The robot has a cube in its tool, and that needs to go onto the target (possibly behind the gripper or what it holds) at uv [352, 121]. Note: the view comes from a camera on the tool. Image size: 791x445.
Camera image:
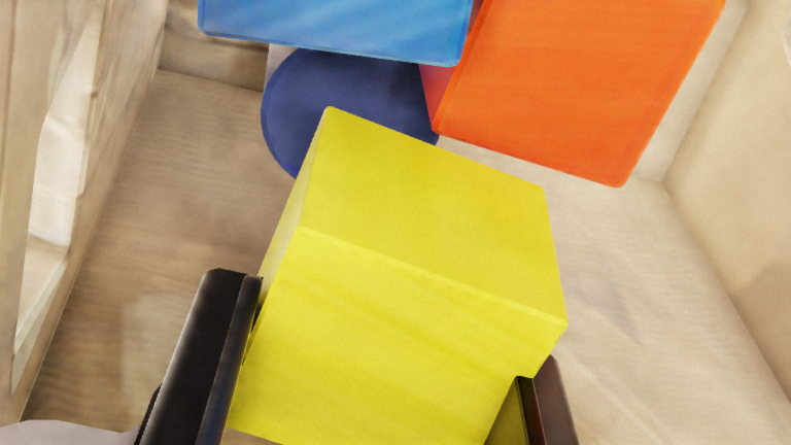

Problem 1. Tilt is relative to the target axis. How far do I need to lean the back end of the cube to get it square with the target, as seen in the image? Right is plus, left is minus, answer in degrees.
6°
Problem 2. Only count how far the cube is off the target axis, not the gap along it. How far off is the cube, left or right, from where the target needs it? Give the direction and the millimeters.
4.8 mm right
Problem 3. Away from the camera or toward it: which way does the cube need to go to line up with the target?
toward
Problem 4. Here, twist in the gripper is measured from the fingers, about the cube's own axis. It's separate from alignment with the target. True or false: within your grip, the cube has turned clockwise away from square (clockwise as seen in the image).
True
